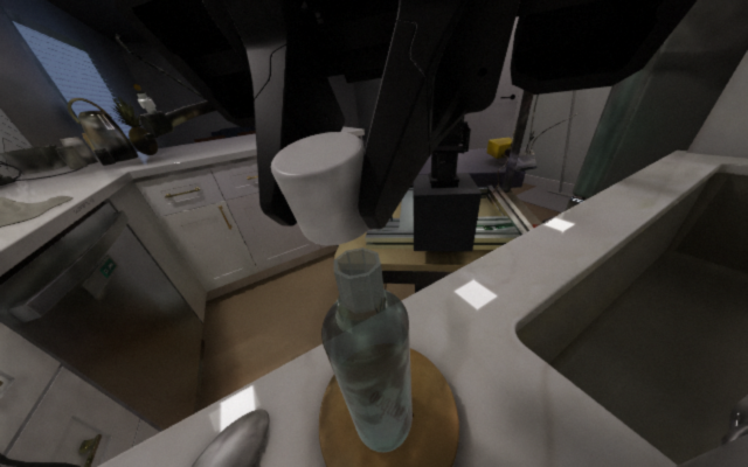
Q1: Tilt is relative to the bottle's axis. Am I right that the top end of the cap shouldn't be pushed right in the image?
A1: No
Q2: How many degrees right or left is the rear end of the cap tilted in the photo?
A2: 6° left.
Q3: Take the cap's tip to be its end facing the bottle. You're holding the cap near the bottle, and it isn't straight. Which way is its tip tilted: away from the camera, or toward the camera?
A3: away
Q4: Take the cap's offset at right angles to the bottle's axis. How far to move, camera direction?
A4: 4 mm away from the camera.
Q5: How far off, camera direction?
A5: 4 mm too close to the camera.
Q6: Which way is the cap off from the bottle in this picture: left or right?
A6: left
